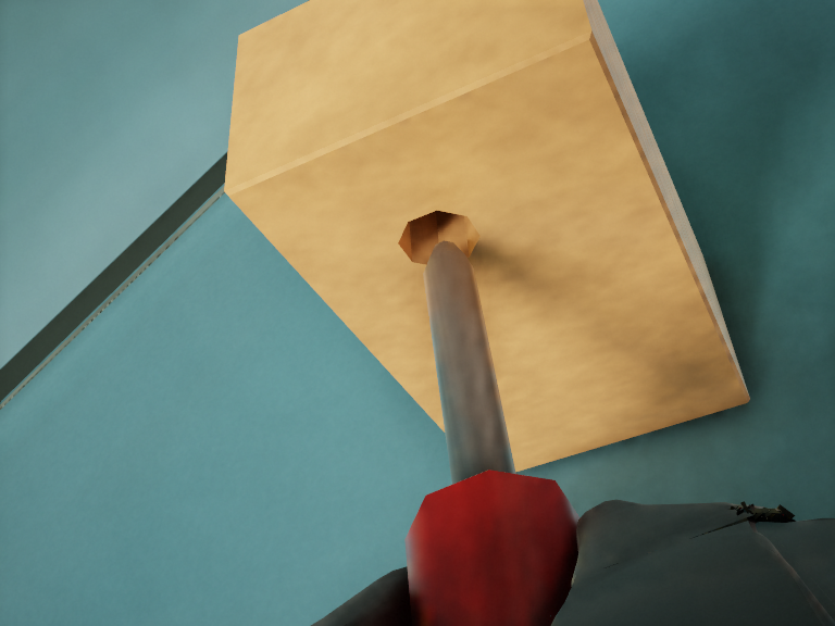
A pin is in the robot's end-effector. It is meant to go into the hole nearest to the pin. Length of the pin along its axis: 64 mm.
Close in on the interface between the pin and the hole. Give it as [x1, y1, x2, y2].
[230, 150, 590, 510]
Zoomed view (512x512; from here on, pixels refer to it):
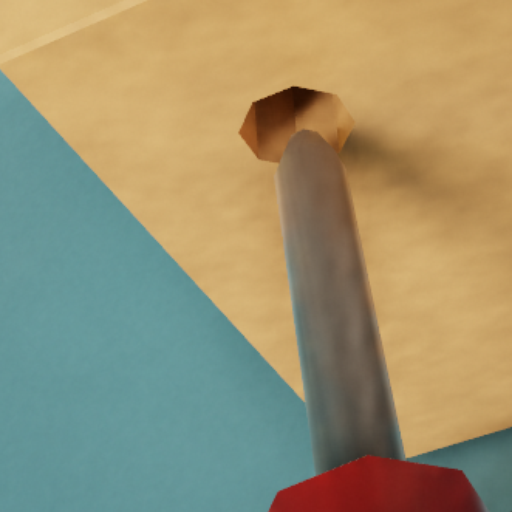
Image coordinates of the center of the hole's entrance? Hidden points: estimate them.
[296, 127]
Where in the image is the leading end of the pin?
[304, 141]
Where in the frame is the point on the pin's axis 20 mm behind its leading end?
[335, 317]
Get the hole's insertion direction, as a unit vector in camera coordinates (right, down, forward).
[-0.06, -0.77, 0.64]
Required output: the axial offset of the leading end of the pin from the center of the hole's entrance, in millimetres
1.5
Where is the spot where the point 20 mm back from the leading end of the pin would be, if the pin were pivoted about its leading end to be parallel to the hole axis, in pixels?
[327, 356]
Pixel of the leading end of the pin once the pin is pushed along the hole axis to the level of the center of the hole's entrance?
[303, 127]
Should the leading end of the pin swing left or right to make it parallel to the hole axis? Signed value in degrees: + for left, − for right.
-2
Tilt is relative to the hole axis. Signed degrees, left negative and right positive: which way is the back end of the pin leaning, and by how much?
+2°
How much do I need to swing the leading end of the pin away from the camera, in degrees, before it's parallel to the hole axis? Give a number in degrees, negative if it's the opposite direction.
-11
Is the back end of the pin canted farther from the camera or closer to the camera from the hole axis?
Closer
